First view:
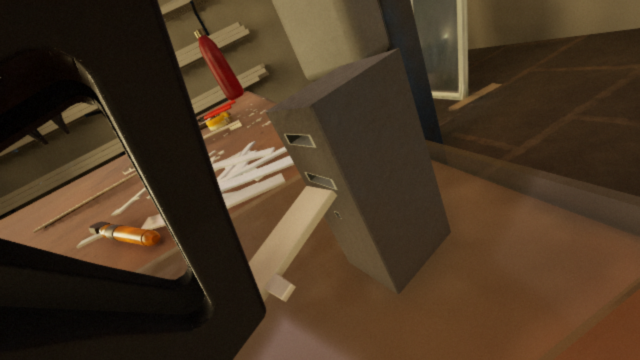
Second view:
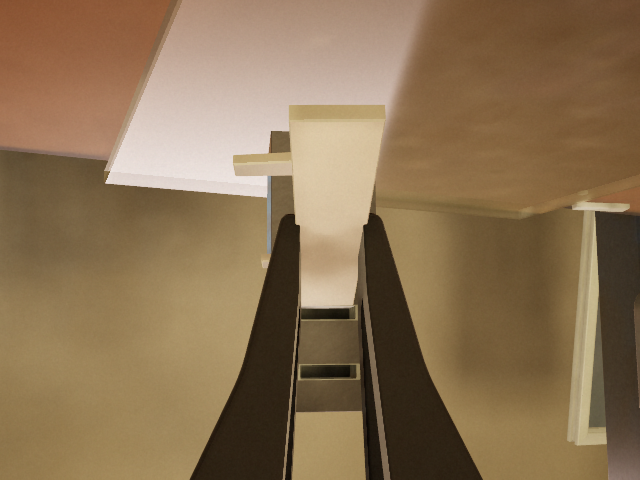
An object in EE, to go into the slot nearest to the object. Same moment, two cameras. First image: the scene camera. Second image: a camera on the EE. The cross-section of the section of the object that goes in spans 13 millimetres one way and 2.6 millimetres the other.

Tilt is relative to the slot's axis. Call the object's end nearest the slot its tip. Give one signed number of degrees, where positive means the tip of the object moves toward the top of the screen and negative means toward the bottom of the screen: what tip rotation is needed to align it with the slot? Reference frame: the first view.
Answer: -14
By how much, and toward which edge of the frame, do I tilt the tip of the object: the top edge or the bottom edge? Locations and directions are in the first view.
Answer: 14° toward the bottom edge
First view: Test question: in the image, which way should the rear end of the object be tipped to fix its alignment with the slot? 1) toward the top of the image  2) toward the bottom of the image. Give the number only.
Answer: 1
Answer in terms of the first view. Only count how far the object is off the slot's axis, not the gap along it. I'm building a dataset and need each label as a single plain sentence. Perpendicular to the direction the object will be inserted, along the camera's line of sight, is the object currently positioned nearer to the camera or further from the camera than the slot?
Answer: It is positioned further from the camera.
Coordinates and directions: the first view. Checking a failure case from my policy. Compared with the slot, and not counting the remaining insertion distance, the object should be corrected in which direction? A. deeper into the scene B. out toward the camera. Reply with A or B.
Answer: B
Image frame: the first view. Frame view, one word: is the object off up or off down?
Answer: down
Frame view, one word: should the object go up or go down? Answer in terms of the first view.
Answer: up
